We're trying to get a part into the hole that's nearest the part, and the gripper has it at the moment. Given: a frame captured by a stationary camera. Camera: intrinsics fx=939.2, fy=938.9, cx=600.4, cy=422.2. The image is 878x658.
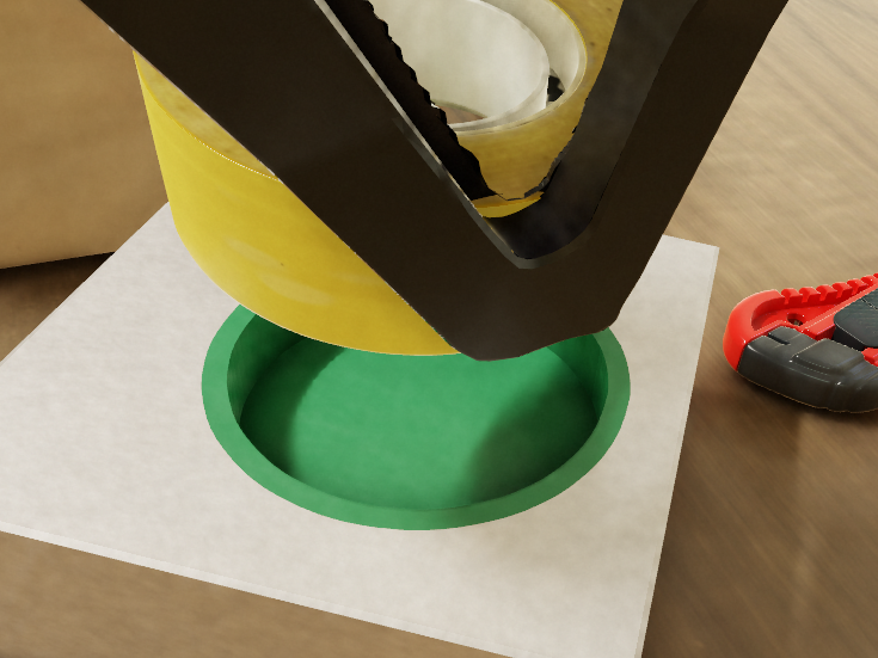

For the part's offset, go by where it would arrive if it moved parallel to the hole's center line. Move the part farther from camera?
Yes
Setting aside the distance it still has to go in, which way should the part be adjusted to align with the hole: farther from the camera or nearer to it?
Farther
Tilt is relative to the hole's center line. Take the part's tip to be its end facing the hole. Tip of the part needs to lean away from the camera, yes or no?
No
